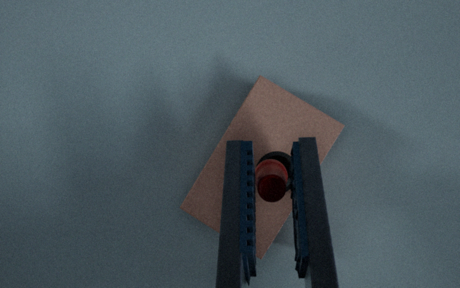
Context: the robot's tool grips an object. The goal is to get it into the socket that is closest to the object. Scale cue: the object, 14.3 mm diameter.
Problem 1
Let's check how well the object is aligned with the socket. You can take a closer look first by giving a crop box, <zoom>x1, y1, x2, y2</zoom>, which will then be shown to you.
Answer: <zoom>220, 120, 320, 220</zoom>
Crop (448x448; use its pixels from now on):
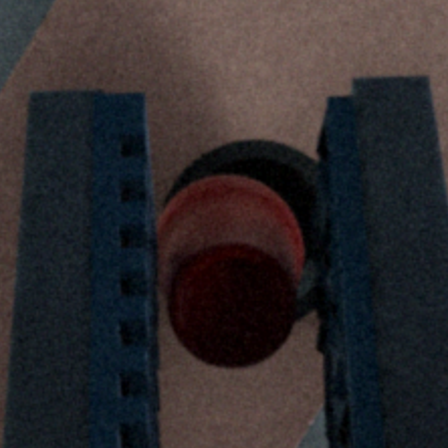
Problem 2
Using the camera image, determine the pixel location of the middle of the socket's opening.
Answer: (254, 235)
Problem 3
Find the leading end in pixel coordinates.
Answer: (227, 247)
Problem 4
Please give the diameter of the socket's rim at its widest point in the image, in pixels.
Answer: 156 px
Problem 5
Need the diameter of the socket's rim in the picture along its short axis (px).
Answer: 153 px
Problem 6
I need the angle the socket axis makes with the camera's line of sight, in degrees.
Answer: 5°
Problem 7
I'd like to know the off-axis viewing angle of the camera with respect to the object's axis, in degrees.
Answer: 8°
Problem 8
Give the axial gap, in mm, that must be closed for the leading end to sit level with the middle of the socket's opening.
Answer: Hard to tell from nearly end-on: probably 0 to 18 mm. A look from the side would help.
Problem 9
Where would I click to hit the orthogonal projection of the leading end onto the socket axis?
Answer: (257, 241)
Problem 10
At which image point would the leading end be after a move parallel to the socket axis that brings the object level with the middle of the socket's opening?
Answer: (225, 241)
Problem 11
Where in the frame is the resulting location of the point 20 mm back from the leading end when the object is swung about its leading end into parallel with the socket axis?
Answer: (232, 267)
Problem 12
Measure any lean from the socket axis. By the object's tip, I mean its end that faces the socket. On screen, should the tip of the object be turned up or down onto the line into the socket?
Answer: down
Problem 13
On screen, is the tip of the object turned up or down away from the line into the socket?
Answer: up
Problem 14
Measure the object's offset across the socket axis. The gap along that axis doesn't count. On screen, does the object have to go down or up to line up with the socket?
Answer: Up
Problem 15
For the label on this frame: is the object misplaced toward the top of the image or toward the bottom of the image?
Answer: Bottom
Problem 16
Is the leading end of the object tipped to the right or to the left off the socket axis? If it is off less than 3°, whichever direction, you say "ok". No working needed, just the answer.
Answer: ok
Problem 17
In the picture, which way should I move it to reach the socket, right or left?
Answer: right
